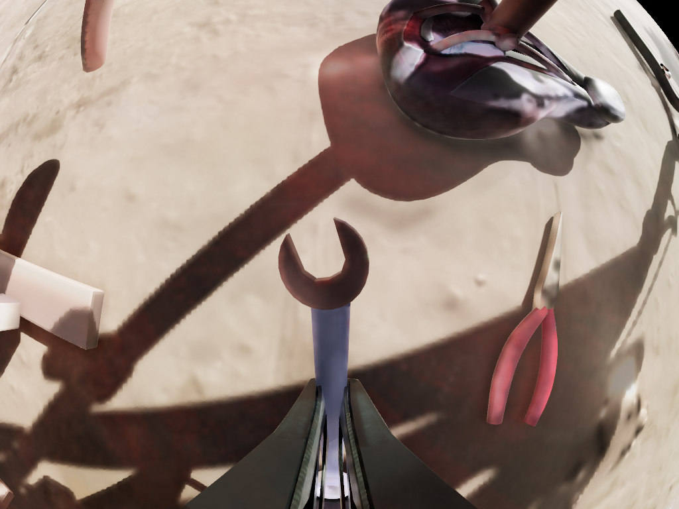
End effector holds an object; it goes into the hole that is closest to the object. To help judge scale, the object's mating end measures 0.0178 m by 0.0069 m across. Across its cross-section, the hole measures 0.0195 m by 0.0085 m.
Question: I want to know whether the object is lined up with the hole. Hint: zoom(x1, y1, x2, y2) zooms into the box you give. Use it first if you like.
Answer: zoom(260, 389, 380, 509)
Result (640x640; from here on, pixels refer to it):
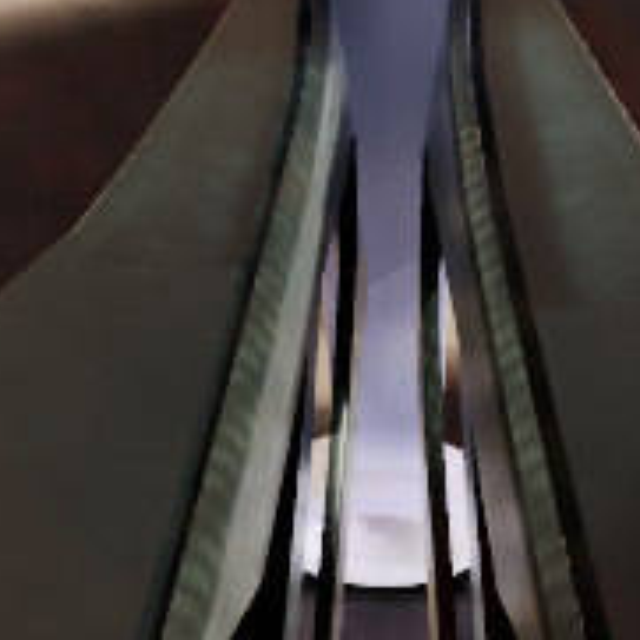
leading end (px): (383, 555)
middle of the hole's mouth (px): (378, 553)
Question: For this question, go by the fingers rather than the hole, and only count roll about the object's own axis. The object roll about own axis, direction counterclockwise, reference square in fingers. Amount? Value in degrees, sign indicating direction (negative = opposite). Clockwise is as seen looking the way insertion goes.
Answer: -1.3
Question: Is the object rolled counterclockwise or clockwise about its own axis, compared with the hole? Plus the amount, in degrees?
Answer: clockwise, 3.2 degrees
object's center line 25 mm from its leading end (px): (378, 421)
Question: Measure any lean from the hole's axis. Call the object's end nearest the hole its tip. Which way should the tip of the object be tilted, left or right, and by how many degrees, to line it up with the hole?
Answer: Left, 6.7 degrees
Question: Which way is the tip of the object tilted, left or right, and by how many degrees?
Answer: Right, 6.7 degrees
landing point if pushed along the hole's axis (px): (379, 570)
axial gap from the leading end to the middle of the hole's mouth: 3.4 mm
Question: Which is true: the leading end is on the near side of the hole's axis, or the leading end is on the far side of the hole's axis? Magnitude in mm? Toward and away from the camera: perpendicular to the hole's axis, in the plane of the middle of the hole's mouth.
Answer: near side, 1.8 mm
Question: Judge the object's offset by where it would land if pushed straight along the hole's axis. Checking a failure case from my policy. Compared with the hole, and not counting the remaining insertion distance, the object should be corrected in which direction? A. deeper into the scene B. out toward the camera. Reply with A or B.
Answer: A
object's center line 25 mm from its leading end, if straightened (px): (417, 425)
